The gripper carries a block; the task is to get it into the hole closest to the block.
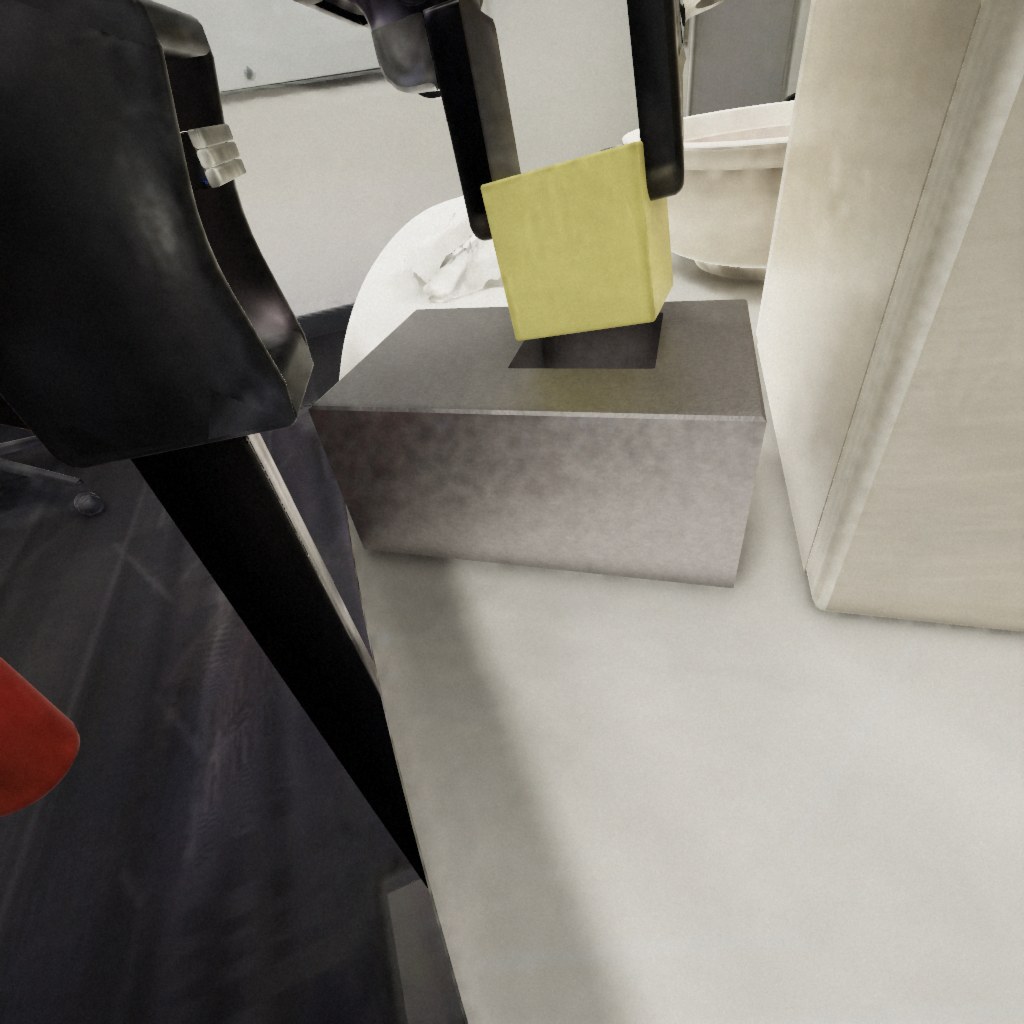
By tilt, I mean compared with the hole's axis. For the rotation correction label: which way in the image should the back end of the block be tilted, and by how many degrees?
Right, 7°
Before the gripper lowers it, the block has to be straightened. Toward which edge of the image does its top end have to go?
Right
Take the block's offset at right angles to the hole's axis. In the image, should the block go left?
Yes
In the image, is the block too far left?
No
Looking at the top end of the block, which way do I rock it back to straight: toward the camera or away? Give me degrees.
Toward the camera, 7°
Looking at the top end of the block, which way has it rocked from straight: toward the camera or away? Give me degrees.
Away from the camera, 7°
